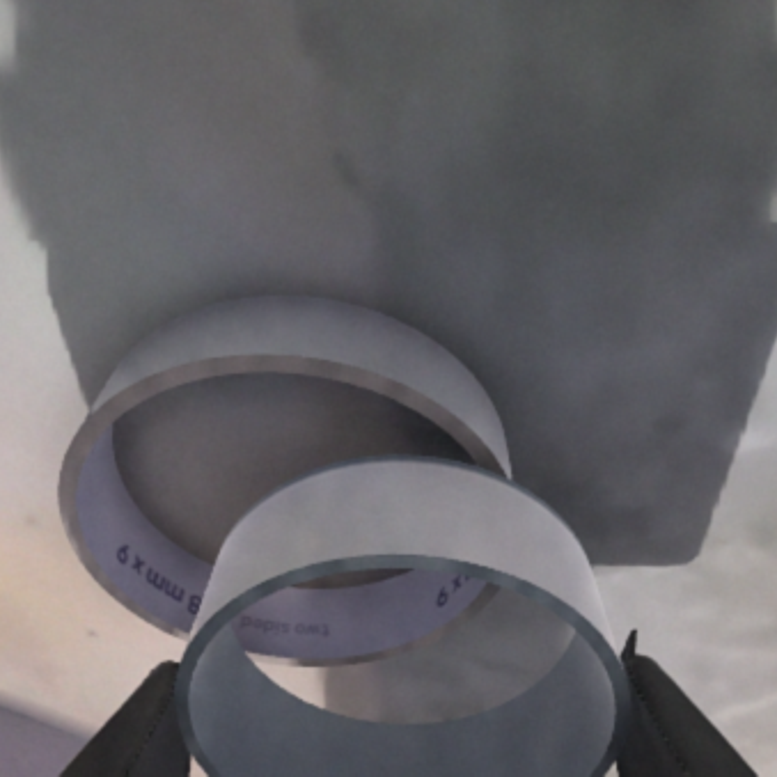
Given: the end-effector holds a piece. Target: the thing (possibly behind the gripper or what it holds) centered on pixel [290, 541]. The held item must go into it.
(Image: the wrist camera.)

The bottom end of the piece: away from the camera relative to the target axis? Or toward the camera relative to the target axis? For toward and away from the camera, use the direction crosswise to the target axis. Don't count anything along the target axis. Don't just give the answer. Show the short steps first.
Leading end at (401, 609), target at (290, 541)
Gap along the axis ≈ 6.4 mm
Pushed straight in, it lands at (402, 576)
Its miss has a component of 25.3 px away from the camera
Scale that way ≈ 3.94 px/mm
Offset = 25.3 / 3.94 = 6.4 mm
So: Away
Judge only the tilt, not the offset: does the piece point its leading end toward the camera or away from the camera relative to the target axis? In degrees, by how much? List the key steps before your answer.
If it were straight, the piece would be seen about 55° from end-on
It's seen about 47° from end-on
Its back end leans 55 - 47 = 8° toward the camera, so its leading end points away from the camera
So: Away, 8 degrees
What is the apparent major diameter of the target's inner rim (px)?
429 px
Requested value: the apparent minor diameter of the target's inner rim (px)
283 px
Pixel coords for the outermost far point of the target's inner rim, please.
(288, 659)
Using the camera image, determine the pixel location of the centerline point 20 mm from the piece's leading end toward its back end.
(399, 727)
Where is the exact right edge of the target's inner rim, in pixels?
(499, 558)
